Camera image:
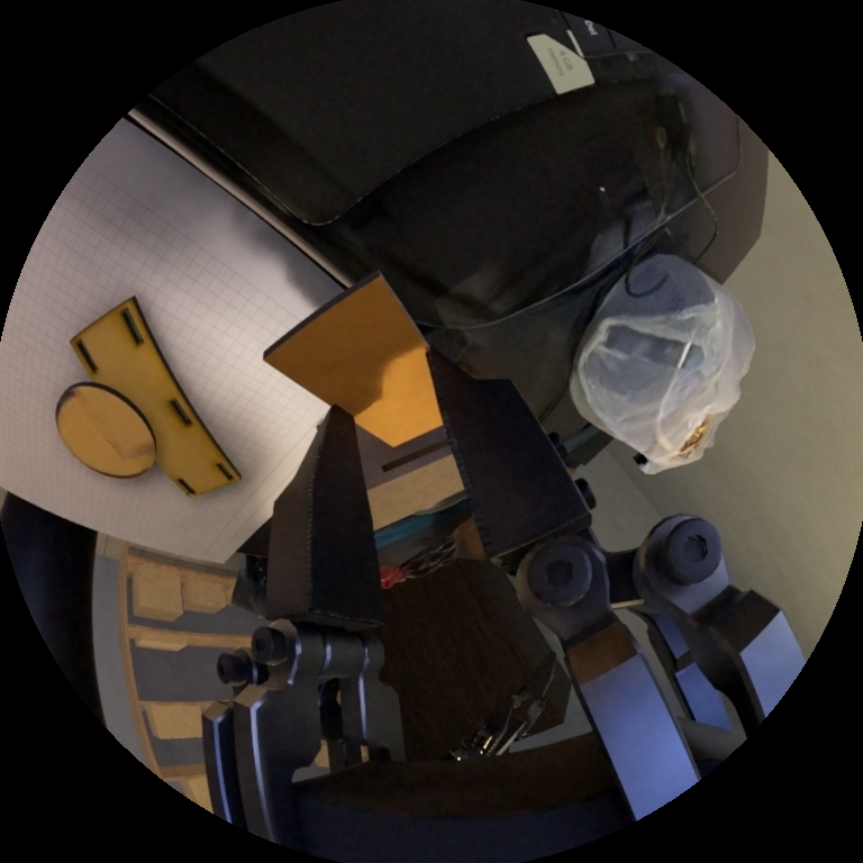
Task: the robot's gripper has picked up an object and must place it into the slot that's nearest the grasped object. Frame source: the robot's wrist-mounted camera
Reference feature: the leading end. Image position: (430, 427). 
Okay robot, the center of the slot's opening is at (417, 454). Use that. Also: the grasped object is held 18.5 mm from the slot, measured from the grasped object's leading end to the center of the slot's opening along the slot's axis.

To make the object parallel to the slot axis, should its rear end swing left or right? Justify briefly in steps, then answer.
Leading end at (430, 427)
50 mm back along its center line: (347, 344)
If it were straight, that would be at (426, 295)
The difference has a component of 79.2 px left
At about 4.15 px/mm, that's 79.2 / 4.15 = 19.1 mm
Its rear end leans asin(19.1 / 50) = 22° that way, so its leading end points right
Answer: Right
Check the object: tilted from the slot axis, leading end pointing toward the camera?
No
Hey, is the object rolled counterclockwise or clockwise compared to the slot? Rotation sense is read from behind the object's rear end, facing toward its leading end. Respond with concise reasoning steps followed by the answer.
Across its leading end, its midline runs from (394, 445) to (468, 409)
Matched to the slot, that would run from (397, 452) to (463, 401)
So it's rolled about 13° clockwise
Answer: Clockwise
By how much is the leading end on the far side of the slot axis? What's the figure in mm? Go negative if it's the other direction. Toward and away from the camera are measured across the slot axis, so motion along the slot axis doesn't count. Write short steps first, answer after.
Leading end at (430, 427), slot at (417, 454)
Gap along the axis ≈ 18.5 mm
Pushed straight in, it lands at (431, 457)
Its miss has a component of 3.9 px toward the camera
Scale that way ≈ 1.98 px/mm
Offset = 3.9 / 1.98 = 2.0 mm
Answer: -2.0
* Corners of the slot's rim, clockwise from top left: (380, 466), (448, 437), (452, 443), (383, 472)
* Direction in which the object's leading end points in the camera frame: [0.38, 0.37, 0.85]
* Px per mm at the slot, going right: 2.4
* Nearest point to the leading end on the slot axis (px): (414, 424)
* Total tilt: 27°
